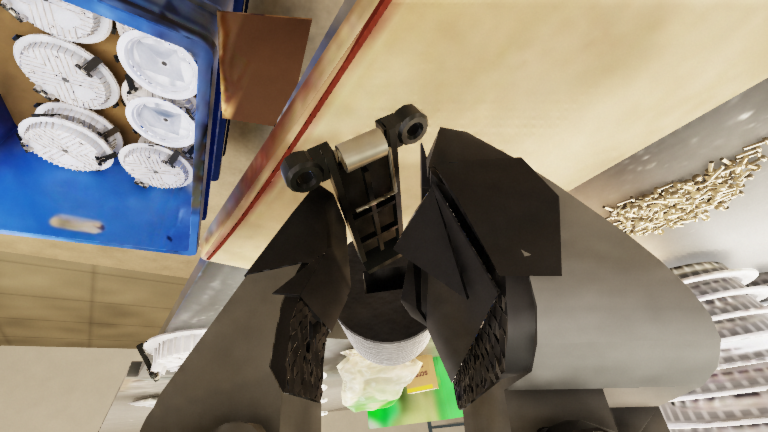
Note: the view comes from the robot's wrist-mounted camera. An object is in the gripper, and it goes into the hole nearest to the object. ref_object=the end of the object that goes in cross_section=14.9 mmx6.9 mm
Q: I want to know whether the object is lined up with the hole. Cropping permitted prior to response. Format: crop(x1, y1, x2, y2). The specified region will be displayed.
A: crop(260, 160, 470, 370)
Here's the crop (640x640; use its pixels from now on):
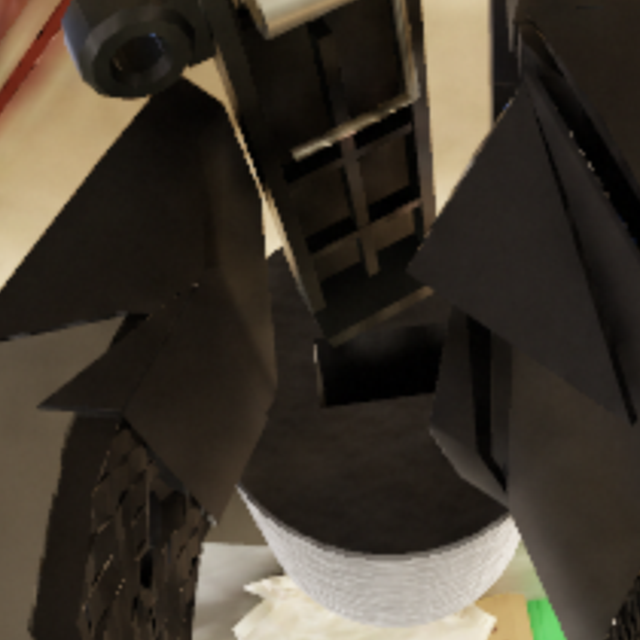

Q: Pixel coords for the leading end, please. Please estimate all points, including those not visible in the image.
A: (377, 289)

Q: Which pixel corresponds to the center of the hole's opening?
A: (387, 363)

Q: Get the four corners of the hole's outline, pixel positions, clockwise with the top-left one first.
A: (313, 339), (451, 321), (465, 388), (320, 408)

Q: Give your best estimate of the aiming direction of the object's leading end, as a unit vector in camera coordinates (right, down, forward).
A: [0.09, 0.56, 0.82]

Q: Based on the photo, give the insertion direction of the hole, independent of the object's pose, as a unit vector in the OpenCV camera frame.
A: [0.03, 0.58, 0.81]

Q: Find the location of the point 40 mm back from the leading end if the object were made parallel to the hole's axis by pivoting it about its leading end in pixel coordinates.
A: (361, 20)

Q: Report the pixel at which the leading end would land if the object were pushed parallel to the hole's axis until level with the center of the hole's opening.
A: (380, 336)

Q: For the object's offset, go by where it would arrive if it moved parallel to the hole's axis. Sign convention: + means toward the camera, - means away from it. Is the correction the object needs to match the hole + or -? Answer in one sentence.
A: The correction is +.

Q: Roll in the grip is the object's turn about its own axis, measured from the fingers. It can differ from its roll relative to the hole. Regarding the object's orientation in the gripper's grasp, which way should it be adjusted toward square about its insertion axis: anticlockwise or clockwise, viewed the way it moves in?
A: Clockwise

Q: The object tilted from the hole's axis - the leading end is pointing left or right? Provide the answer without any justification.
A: Right

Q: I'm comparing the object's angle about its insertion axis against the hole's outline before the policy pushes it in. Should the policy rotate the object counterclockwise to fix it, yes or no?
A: No.

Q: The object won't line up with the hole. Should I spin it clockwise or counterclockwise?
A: Spin it 21.3° clockwise.
